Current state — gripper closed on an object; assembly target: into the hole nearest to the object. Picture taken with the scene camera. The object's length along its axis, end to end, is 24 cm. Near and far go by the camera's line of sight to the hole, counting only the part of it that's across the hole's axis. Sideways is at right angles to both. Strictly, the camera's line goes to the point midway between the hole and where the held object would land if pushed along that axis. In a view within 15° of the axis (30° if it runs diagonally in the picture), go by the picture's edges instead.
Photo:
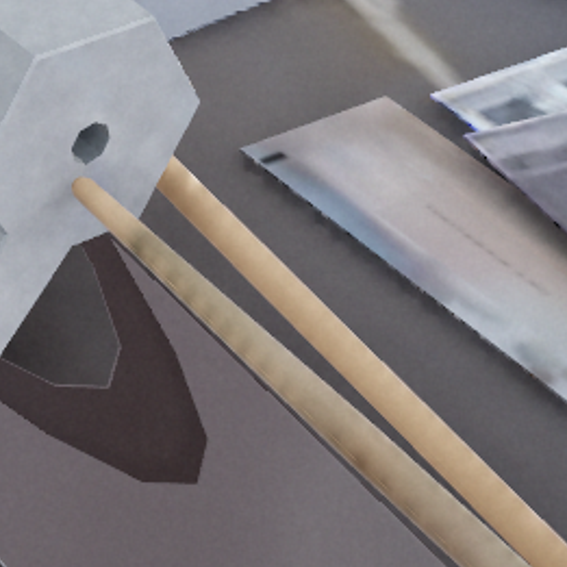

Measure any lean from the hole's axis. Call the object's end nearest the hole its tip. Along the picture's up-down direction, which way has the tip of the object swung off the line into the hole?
Upward

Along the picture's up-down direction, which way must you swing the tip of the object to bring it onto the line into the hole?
Downward

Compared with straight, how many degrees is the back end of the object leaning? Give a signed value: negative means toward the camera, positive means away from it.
-3°

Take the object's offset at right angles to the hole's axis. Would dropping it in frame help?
No

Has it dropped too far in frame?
Yes
